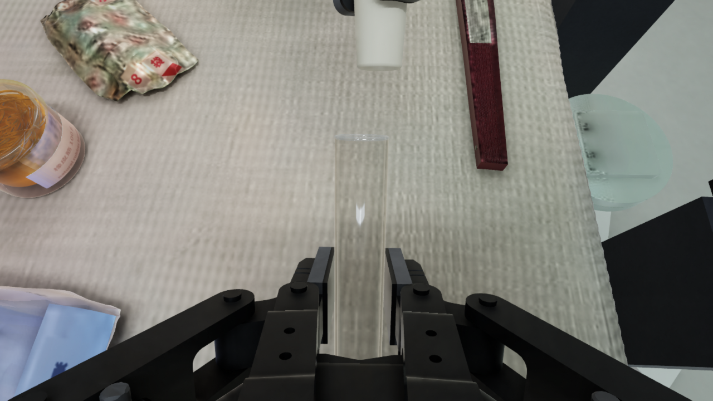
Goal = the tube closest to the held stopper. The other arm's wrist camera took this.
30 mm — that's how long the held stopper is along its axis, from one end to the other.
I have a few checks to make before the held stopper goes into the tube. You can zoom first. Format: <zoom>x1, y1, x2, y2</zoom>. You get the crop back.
<zoom>280, 0, 470, 190</zoom>
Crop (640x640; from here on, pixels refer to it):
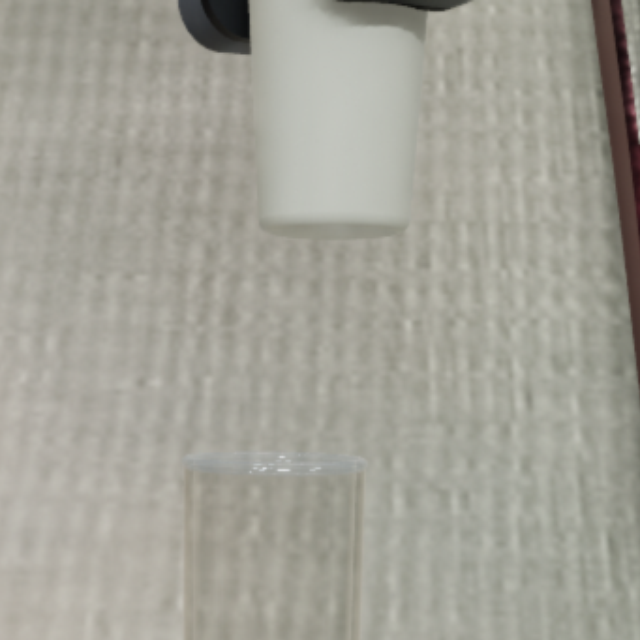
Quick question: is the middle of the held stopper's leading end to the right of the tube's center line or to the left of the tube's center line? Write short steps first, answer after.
Leading end at [333, 233], tube at [274, 457]
Gap along the axis ≈ 23.8 mm
Pushed straight in, it lands at [327, 455]
Its miss has a component of 52.9 px to the right
Scale that way ≈ 9.02 px/mm
Offset = 52.9 / 9.02 = 5.9 mm
So: Right
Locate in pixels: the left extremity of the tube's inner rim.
[193, 455]
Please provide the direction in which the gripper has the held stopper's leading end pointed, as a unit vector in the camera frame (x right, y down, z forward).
[-0.01, 0.97, 0.23]
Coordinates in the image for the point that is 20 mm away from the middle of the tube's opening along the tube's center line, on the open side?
[278, 265]
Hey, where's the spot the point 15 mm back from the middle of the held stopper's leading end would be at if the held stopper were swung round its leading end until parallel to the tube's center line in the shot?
[337, 83]
